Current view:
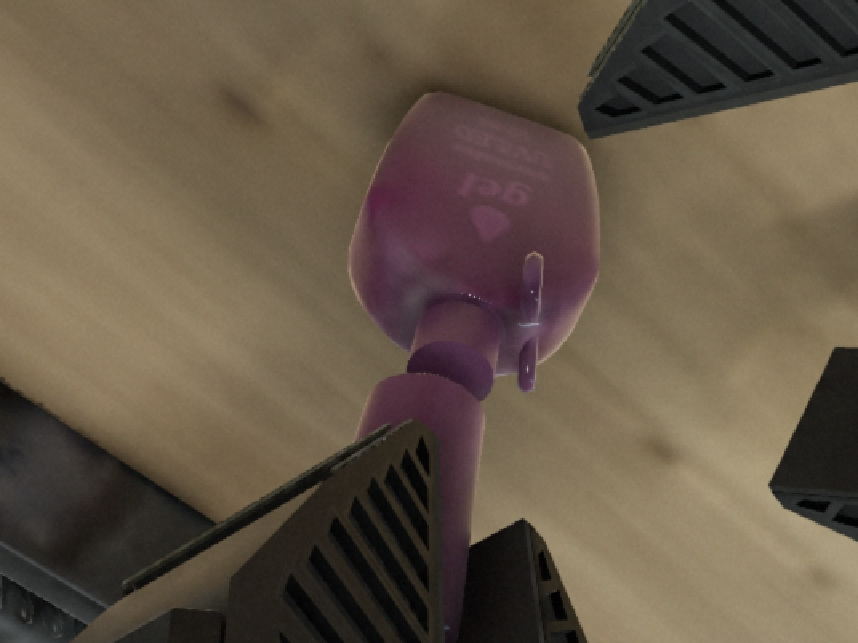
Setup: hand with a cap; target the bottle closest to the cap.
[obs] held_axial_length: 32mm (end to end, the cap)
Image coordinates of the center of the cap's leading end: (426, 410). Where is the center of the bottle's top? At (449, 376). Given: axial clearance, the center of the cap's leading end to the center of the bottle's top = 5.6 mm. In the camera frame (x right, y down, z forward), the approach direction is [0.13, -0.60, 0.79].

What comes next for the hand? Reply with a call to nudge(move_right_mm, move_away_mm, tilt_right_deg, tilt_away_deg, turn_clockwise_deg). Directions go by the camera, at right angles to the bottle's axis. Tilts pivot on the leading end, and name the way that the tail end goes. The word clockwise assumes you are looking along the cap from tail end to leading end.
nudge(2.0, -1.5, 1, -9, 0)

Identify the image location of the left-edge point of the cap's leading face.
(367, 397)

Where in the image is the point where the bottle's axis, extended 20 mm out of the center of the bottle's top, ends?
(428, 485)

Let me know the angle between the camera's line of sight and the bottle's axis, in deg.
40 degrees

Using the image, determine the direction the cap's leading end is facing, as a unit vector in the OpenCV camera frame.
[0.16, -0.71, 0.68]

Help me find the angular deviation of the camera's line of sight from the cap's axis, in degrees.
51 degrees

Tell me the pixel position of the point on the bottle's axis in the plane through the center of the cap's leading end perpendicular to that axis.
(444, 404)

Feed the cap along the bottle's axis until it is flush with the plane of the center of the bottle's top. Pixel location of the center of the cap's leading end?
(432, 381)

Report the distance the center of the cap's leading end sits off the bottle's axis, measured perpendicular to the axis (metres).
0.0026 m
